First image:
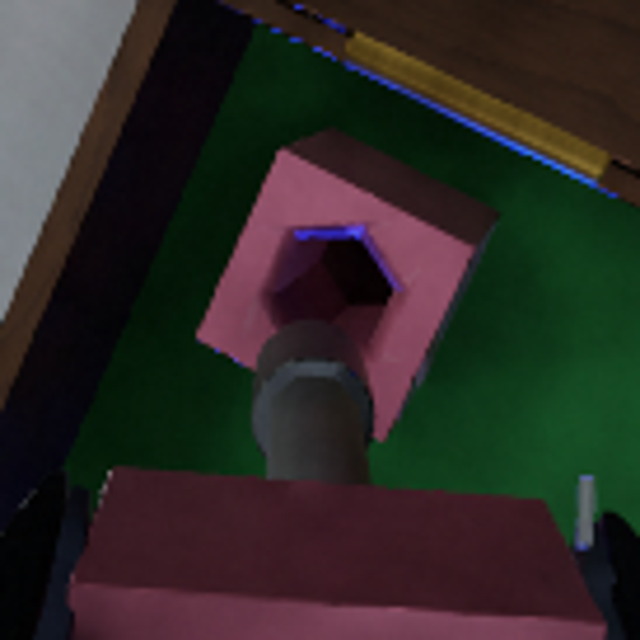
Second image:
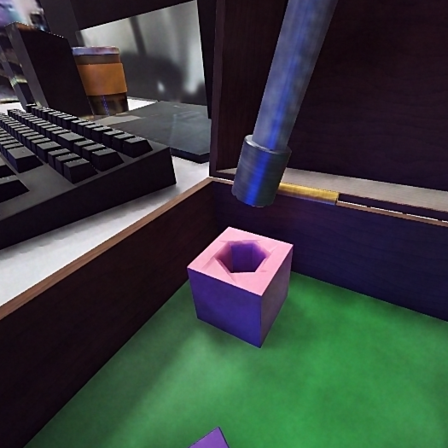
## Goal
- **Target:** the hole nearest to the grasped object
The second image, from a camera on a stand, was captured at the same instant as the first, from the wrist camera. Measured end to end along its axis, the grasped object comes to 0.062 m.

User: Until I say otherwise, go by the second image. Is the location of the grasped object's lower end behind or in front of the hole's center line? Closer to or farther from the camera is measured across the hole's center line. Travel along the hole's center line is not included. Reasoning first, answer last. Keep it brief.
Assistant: The second image: leading end at [252, 196], hole at [242, 255]
The first image: leading end at [310, 374], hole at [331, 295]
Let g be the gap along the axis, d the offset away from the second image's camera, and s the offset to the right in the second image
s ≈ 3.3 mm
In the second image it looks 15.6 mm out along the axis: 0.77 g + 0.64 d - 0.02 s = 15.6
In the first image it looks 6.8 mm out along the axis: 0.32 g - 0.61 d - 0.72 s = 6.8
Solving: g = 22.9 mm, d = -3.0 mm
=> In front

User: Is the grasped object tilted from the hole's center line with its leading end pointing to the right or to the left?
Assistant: Left

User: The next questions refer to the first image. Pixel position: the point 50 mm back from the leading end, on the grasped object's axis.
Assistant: [324, 604]

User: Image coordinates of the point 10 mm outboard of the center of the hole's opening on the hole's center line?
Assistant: [309, 314]

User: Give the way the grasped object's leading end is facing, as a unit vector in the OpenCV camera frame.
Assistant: [-0.02, -0.03, 1.00]

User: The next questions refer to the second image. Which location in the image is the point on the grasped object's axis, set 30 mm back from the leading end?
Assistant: [293, 61]

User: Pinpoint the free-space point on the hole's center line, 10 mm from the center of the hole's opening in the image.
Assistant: [241, 229]

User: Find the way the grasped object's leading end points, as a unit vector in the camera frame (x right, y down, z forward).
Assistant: [-0.23, 0.77, 0.59]

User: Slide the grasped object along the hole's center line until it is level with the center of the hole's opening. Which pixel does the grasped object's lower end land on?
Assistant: [252, 261]

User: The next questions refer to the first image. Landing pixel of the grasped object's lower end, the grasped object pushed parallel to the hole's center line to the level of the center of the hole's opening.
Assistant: [359, 320]
